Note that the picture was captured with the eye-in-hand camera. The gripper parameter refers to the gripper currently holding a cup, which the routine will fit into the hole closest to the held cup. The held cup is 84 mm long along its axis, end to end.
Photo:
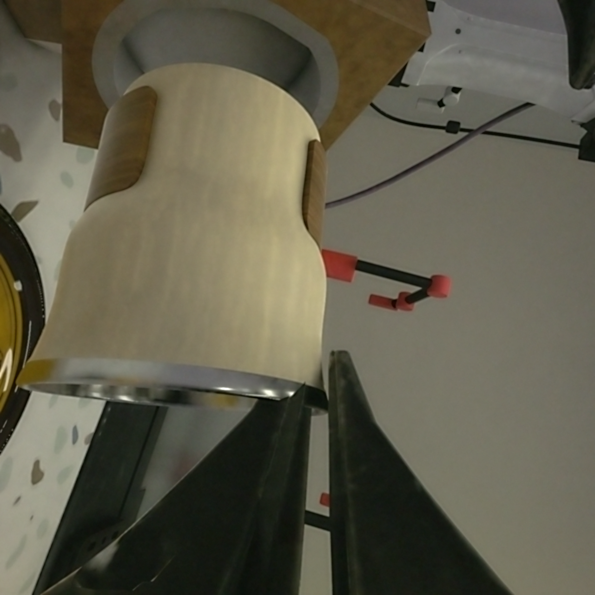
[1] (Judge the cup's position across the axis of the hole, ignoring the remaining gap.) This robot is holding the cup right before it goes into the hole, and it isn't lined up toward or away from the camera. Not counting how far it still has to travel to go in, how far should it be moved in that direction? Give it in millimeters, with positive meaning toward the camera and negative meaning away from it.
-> -5.0 mm
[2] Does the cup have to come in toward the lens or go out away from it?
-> out
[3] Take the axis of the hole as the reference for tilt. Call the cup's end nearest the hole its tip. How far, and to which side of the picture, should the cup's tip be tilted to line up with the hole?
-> 8° to the left
